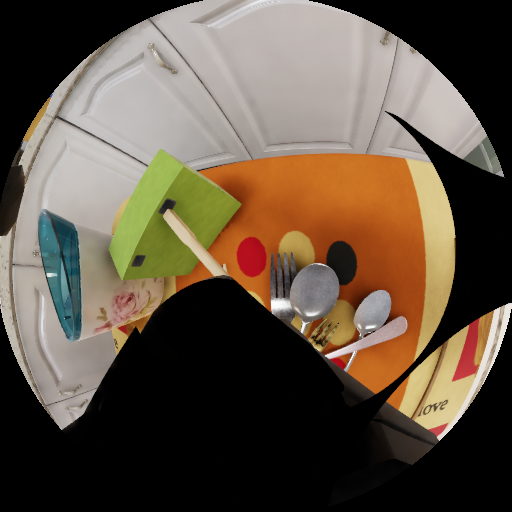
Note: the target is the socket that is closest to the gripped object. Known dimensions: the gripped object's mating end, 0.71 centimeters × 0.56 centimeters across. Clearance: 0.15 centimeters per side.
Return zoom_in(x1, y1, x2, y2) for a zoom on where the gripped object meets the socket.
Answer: zoom_in(110, 150, 210, 250)
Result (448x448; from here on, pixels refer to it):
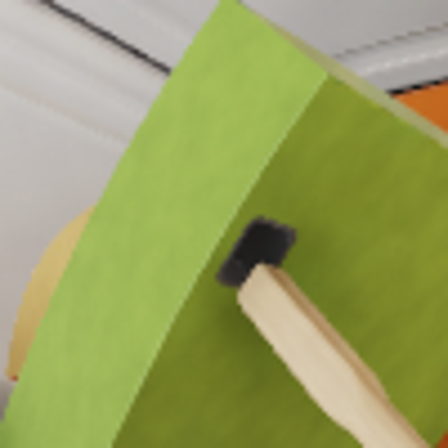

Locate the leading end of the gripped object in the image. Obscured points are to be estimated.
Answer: (257, 282)

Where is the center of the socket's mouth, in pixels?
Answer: (257, 255)

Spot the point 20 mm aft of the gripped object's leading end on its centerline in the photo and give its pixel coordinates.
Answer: (325, 364)

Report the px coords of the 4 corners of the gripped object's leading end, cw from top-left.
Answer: (256, 257), (283, 265), (259, 305), (231, 298)

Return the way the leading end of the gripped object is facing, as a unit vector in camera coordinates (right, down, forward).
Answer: [-0.70, -0.66, 0.26]

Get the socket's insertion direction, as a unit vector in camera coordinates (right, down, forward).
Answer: [-0.70, -0.66, 0.27]

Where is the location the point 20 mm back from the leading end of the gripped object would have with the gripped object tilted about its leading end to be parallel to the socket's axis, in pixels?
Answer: (324, 363)

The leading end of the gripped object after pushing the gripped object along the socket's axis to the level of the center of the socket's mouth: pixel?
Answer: (250, 273)

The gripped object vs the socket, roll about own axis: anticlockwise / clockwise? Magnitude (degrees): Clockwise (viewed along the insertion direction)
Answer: Hard to tell from this view: somewhere between 3° clockwise and 28° anticlockwise. I'd look again from closer, or from another side.

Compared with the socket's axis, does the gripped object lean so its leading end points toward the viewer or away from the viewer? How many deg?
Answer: 0°

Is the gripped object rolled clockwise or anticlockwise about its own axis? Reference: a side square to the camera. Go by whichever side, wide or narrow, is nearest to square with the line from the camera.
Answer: anticlockwise
